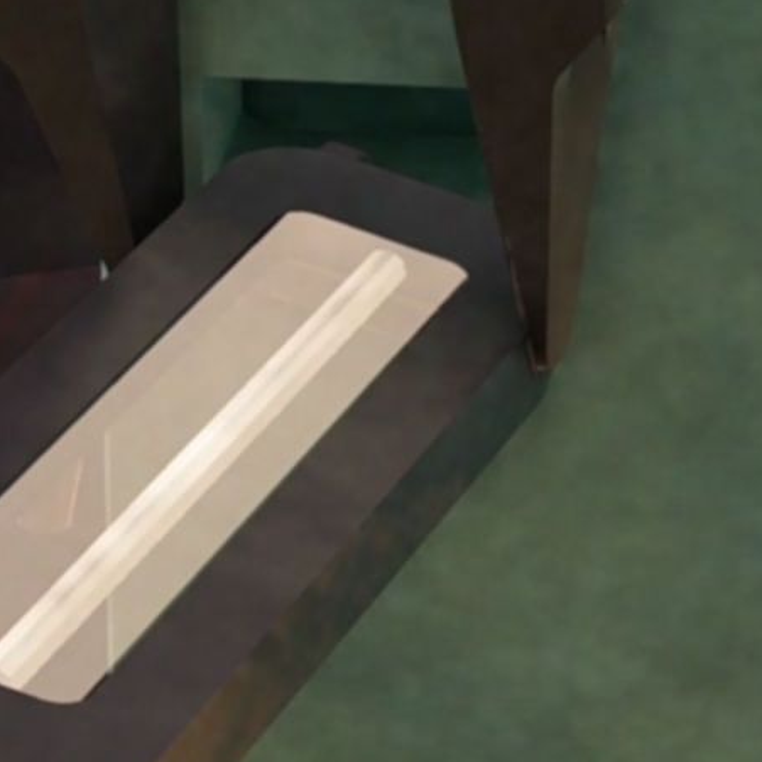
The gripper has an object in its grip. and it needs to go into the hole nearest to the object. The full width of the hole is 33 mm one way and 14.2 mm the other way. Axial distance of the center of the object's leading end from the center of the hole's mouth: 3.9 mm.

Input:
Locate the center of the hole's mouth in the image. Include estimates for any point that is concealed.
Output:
(390, 160)
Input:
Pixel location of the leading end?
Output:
(446, 221)
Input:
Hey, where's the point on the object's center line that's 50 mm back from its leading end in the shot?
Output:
(235, 445)
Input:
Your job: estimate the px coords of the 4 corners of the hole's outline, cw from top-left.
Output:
(202, 75), (579, 92), (576, 244), (203, 227)
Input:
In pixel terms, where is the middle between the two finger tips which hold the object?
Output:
(358, 361)
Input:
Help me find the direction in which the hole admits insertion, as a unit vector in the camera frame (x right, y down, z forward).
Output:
[0.09, -0.40, 0.91]
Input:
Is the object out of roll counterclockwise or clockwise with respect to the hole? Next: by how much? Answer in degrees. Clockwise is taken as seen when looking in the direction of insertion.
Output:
clockwise, 11°
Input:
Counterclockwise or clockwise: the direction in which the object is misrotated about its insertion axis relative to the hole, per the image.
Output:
clockwise
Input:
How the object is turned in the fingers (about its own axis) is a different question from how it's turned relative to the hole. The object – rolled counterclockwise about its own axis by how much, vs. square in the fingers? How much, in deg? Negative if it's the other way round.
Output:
-18
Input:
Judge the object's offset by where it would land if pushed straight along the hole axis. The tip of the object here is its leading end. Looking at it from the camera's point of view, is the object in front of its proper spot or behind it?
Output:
behind
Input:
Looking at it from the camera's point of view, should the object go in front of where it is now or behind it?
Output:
front
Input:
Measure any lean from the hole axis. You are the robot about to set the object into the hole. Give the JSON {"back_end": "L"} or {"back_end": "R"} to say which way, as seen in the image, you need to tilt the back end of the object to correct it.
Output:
{"back_end": "R"}
